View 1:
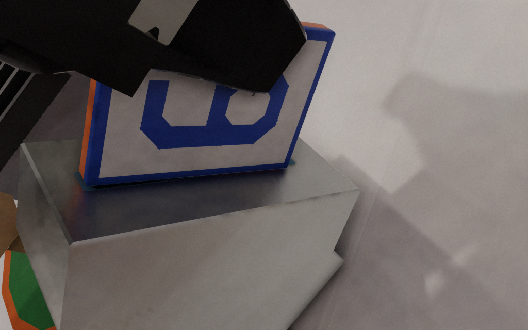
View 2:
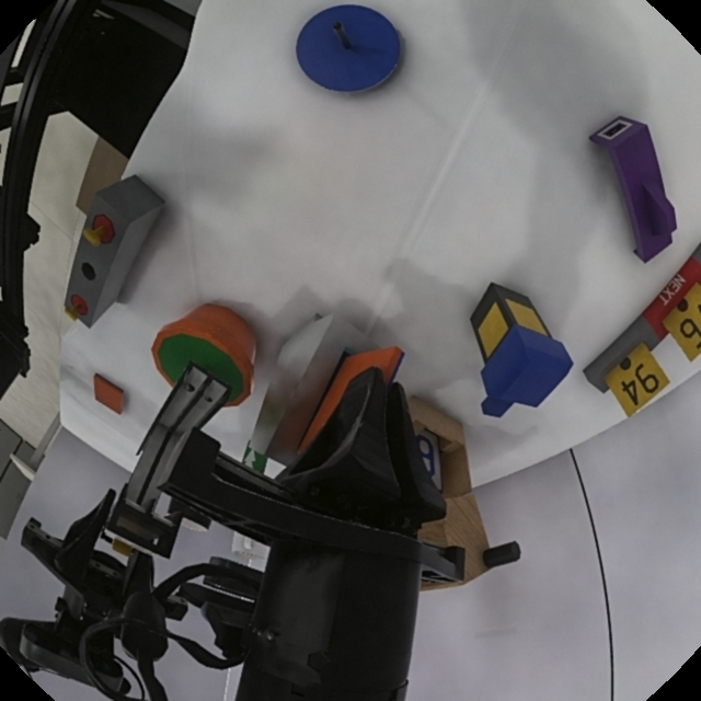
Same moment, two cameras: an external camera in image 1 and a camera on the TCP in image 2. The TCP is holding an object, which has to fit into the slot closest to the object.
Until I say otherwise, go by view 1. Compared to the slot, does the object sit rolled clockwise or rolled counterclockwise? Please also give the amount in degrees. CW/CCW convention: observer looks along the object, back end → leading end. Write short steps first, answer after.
Across its leading end, its midline runs from (81, 179) to (281, 163)
Matched to the slot, that would run from (83, 182) to (279, 160)
So it's rolled about 2° clockwise
Answer: Clockwise, 2°
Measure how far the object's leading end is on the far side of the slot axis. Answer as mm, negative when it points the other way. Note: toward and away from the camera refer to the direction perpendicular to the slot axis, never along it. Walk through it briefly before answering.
View 1: leading end at (194, 170), slot at (198, 167)
View 2: leading end at (327, 405), slot at (326, 400)
Let g be the gap along the axis, d the offset away from view 1's camera, and s the offset to the right in view 1
s ≈ -1.1 mm
In view 1 it looks -1.1 mm out along the axis: 0.85 g + 0.52 d = -1.1
In view 2 it looks 2.9 mm across the axis (down is positive): -0.9 d - 0.45 s = 2.9
Solving: g = 0.3 mm, d = -2.7 mm
Answer: -2.7
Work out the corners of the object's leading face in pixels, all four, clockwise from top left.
(77, 171), (275, 157), (288, 169), (86, 188)
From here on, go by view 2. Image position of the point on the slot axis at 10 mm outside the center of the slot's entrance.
(334, 400)
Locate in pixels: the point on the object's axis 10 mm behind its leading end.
(335, 405)
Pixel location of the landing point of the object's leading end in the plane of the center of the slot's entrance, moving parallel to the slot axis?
(327, 405)
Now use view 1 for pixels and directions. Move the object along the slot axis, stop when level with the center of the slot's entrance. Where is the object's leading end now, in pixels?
(194, 171)
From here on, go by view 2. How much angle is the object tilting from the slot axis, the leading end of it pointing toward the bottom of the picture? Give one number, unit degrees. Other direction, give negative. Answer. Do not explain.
1
